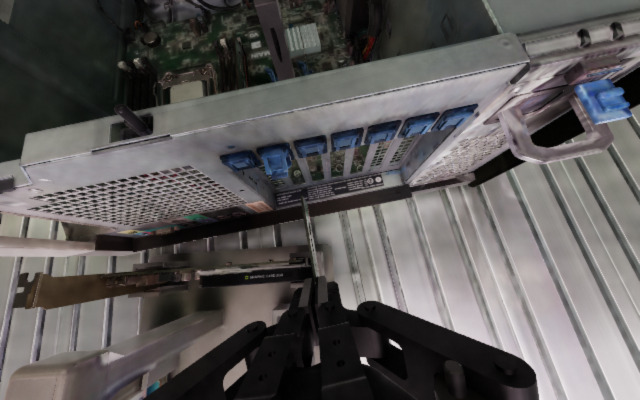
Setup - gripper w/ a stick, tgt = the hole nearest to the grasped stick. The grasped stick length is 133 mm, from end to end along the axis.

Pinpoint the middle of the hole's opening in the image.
[277, 46]
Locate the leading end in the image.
[304, 199]
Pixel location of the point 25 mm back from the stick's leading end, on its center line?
[309, 231]
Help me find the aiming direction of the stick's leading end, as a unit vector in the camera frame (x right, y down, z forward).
[-0.18, -0.95, 0.24]
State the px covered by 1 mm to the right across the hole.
1.2
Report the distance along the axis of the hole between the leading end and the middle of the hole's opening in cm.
13.36 cm
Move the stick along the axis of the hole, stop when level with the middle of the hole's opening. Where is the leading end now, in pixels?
[280, 65]
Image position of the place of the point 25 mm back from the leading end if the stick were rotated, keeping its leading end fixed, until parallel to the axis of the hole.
[309, 231]
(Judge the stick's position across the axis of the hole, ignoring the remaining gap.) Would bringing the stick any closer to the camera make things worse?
No
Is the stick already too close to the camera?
No
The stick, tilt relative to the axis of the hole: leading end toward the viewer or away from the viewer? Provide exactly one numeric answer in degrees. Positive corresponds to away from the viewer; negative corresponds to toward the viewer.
-1
